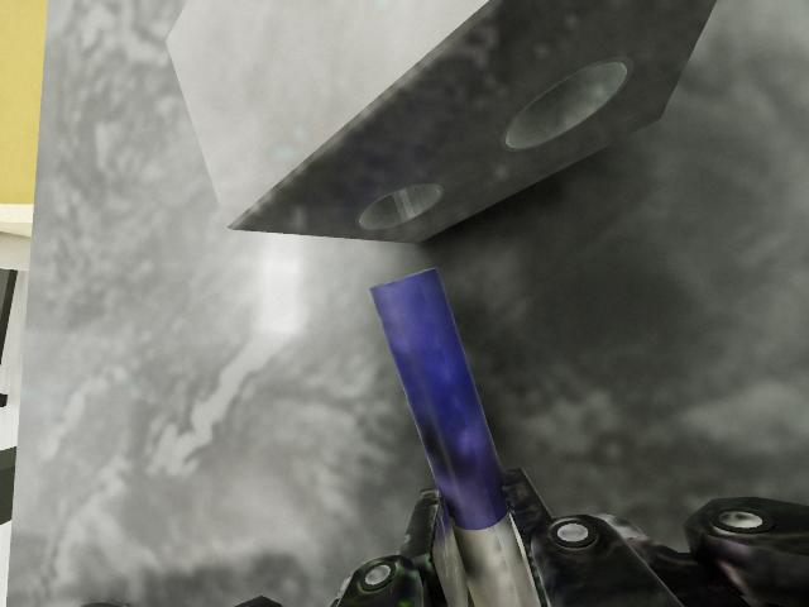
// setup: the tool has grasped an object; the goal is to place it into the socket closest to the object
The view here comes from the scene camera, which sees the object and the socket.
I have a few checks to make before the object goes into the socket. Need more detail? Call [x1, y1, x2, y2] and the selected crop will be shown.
[200, 80, 630, 510]
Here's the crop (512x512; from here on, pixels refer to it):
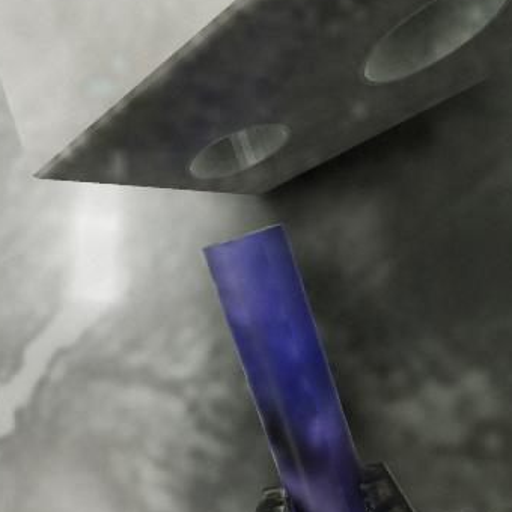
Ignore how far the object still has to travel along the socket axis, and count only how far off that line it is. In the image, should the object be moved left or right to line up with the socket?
Right
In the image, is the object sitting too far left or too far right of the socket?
Left
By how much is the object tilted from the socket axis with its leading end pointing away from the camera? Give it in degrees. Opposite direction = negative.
-8
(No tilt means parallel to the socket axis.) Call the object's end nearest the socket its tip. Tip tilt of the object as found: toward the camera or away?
As found, the tip is tilted 8° toward the camera.
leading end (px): [241, 233]
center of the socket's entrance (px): [238, 154]
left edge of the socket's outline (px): [190, 172]
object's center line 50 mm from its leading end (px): [318, 450]
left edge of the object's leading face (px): [200, 248]
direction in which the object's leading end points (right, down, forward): [-0.33, -0.94, -0.08]
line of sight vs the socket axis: 71°
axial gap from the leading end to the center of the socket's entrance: 15.6 mm
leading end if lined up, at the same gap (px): [264, 224]
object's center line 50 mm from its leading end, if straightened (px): [326, 468]
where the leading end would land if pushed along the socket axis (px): [216, 164]
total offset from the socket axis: 5.1 mm
